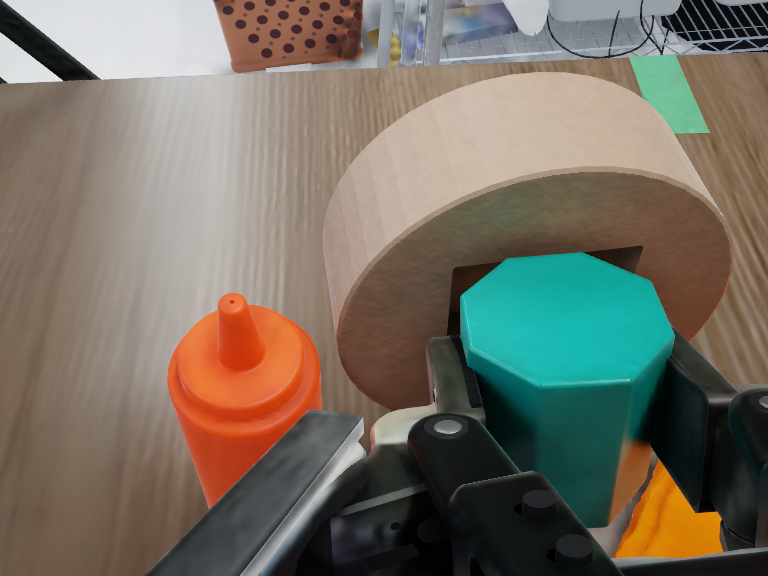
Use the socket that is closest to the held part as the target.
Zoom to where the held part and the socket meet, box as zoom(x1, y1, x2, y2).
zoom(280, 100, 720, 540)
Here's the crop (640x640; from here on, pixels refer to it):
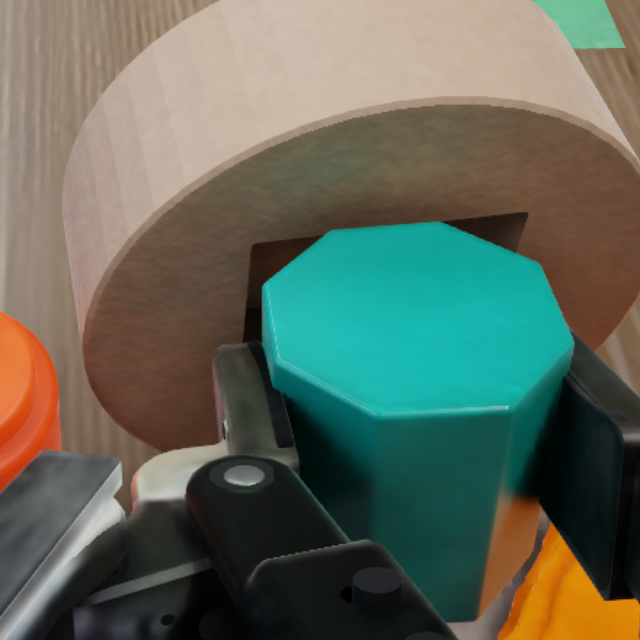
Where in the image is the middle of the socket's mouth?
[371, 321]
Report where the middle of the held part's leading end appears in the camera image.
[377, 332]
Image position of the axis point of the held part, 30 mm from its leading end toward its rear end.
[423, 481]
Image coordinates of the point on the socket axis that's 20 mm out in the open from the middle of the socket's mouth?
[407, 425]
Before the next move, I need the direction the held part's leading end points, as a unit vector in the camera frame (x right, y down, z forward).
[-0.05, -0.60, 0.80]
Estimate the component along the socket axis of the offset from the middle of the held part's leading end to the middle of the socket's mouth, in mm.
8.8 mm
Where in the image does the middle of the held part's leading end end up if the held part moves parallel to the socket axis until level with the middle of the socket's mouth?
[361, 288]
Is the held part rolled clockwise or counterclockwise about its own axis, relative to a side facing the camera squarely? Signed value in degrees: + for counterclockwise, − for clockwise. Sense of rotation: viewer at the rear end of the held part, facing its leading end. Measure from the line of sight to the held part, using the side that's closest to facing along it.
-16.1
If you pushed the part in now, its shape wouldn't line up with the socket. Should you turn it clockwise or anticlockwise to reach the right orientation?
Turn it clockwise.
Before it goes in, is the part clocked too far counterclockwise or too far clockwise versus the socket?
counterclockwise
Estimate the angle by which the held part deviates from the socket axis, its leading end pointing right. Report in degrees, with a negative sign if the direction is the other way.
+1.1
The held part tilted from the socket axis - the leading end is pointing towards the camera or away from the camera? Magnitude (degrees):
away, 13.4°
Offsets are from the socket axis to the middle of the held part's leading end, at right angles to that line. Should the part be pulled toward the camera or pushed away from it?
pushed
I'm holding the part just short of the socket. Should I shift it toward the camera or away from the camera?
I should shift it away from the camera.
